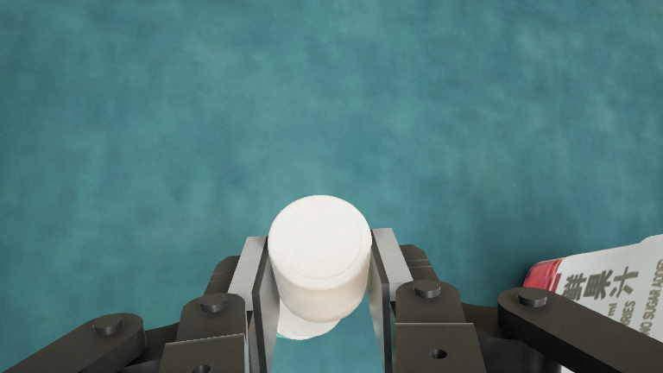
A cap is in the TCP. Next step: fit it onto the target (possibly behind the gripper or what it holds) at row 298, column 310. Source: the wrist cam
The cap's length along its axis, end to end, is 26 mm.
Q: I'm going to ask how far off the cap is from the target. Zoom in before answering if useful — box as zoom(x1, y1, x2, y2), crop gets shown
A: zoom(240, 160, 430, 350)
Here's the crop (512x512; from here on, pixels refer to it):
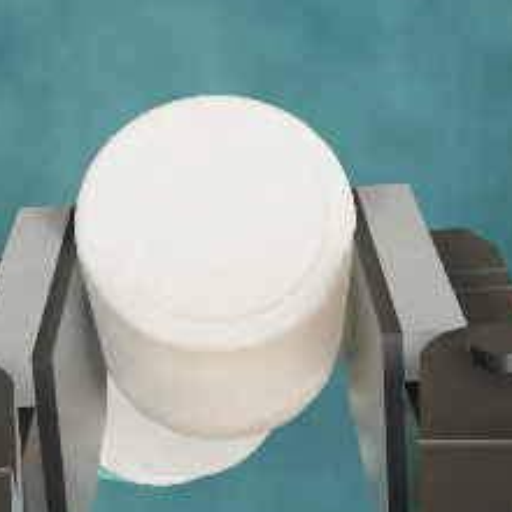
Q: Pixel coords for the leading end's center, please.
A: [220, 322]
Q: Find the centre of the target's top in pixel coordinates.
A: [190, 373]
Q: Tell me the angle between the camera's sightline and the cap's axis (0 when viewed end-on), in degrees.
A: 21 degrees
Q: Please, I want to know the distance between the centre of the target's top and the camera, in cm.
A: 17.8 cm
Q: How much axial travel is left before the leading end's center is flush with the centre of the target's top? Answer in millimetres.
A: Hard to tell from nearly end-on: about 2 to 21 mm. A look from the side would settle it.
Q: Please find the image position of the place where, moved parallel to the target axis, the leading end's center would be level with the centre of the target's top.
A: [192, 329]
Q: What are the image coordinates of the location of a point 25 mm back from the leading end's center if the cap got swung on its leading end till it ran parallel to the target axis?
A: [291, 301]
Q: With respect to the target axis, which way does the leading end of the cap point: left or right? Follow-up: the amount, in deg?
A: Right, 15 degrees
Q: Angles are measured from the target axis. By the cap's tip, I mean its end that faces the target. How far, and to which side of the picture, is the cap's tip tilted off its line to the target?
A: 15° to the right
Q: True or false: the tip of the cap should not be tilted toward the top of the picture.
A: False
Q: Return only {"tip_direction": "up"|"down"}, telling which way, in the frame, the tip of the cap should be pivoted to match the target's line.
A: {"tip_direction": "up"}
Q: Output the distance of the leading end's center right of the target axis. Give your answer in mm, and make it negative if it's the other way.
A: 0.2
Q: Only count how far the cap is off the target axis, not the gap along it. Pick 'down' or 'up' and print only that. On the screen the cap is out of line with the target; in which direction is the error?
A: up
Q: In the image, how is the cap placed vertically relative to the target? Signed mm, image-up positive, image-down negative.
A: +4.8 mm
